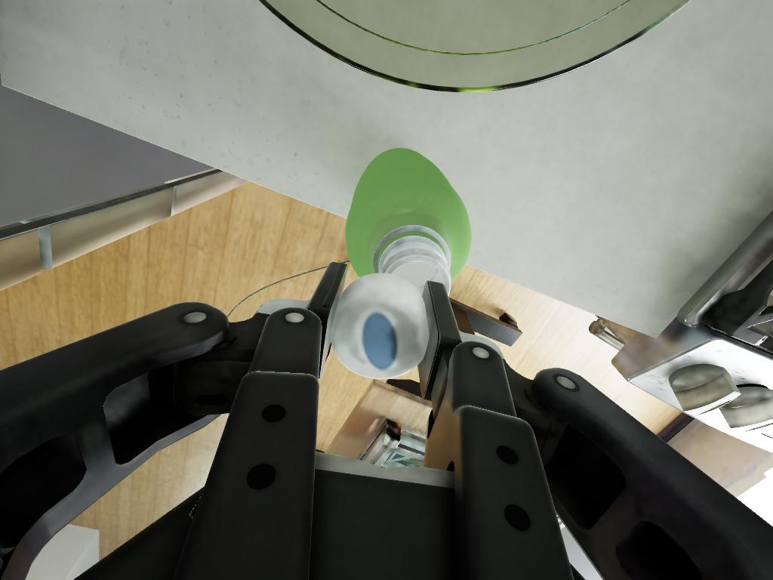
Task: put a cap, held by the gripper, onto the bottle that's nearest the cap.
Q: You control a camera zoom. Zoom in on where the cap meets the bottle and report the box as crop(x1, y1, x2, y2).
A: crop(220, 190, 470, 440)
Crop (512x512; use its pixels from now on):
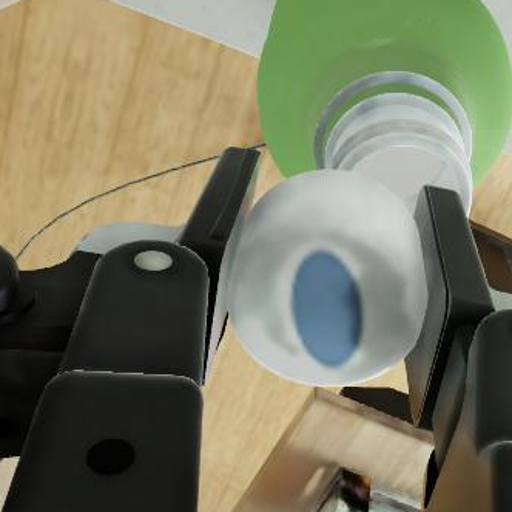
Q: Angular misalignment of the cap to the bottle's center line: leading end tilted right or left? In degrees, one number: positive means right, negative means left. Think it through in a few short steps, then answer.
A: Leading end at [330, 251]
10 mm back along its center line: [328, 284]
If it were straight, that would be at [328, 285]
The difference has a component of 0.2 px left
At about 6.51 px/mm, that's 0.2 / 6.51 = 0.0 mm
Its back end leans asin(0.0 / 10) = 0° that way
Final answer: 0
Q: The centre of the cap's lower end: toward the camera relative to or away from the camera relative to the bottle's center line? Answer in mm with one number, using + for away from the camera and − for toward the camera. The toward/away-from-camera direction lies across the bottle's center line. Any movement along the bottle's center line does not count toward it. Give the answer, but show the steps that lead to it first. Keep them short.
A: Leading end at [330, 251], bottle at [401, 203]
Gap along the axis ≈ 13.2 mm
Pushed straight on, it lands at [332, 214]
Its miss has a component of 8.0 px away from the camera
Scale that way ≈ 4.86 px/mm
Offset = 8.0 / 4.86 = 1.6 mm
Final answer: 1.6
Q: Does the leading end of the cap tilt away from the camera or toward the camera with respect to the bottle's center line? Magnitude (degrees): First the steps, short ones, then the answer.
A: Leading end at [330, 251]
10 mm back along its center line: [328, 284]
If it were straight, that would be at [328, 285]
The difference has a component of 0.9 px toward the camera
At about 5.47 px/mm, that's 0.9 / 5.47 = 0.2 mm
Its back end leans asin(0.2 / 10) = 1° that way, so its leading end points away from the camera
Final answer: Away, 1°
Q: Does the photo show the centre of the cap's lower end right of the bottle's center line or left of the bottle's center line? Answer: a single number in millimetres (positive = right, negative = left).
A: -12.7
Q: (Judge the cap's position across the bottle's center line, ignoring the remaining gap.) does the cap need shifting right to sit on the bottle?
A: yes
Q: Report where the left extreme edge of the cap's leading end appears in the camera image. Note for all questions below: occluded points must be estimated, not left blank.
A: [241, 255]
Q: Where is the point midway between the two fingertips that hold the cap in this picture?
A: [333, 217]
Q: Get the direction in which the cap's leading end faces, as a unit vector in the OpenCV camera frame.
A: [0.02, -0.44, 0.90]
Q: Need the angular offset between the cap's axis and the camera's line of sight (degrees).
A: 30°
